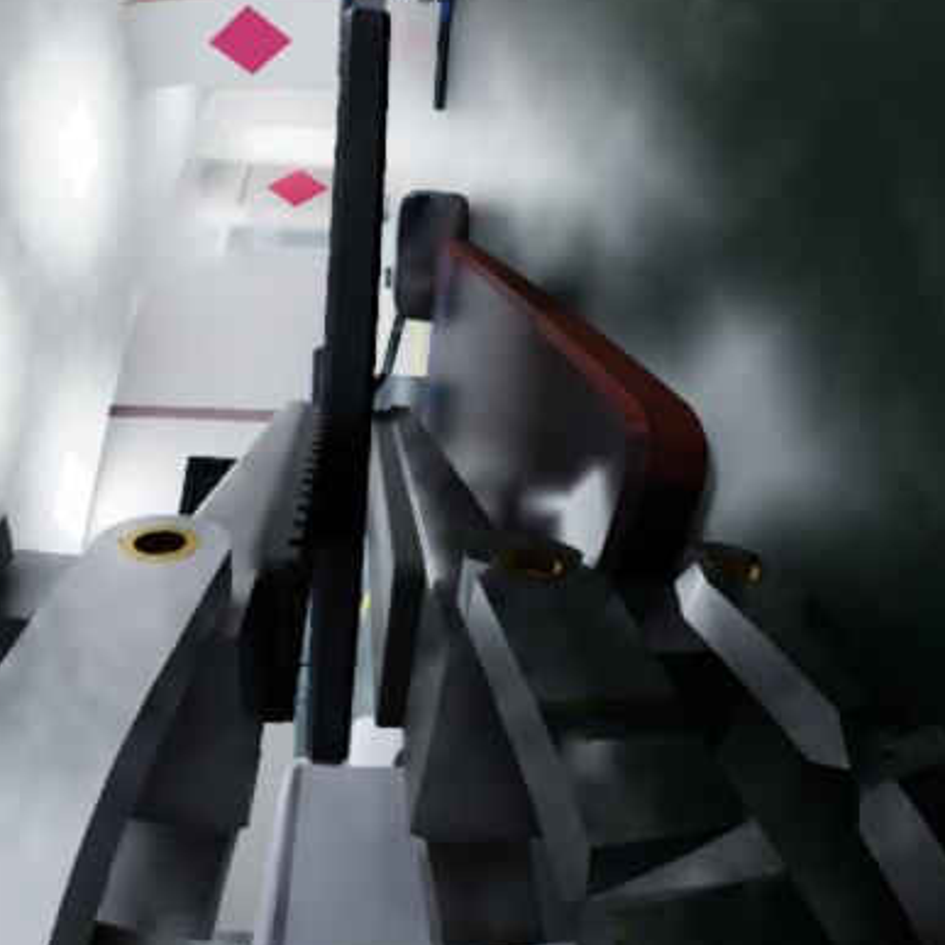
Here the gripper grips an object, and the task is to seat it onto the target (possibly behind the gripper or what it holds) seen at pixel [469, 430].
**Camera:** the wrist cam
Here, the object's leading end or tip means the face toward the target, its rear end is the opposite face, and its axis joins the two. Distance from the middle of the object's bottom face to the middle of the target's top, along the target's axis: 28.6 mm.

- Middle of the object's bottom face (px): [363, 426]
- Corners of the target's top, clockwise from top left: [440, 238], [651, 433], [497, 803], [418, 430]
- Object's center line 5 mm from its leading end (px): [343, 425]
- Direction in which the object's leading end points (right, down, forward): [1.00, 0.06, -0.01]
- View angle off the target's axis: 77°
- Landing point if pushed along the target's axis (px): [472, 433]
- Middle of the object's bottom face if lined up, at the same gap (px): [362, 423]
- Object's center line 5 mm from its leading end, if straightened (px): [343, 425]
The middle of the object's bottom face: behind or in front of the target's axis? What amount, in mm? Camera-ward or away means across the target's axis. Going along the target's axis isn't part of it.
Can't tell exactly from this view: probably between 6.0 mm in front and 7.0 mm behind. I'd look again from closer, or from another side.
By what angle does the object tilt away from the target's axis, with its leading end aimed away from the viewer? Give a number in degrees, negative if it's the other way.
-1
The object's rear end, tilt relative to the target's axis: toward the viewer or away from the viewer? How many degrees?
1° away
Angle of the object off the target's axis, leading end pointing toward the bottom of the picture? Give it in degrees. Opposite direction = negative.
0
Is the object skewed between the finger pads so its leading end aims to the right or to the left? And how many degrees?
90° right
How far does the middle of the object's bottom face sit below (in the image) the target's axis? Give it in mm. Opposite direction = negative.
0.9
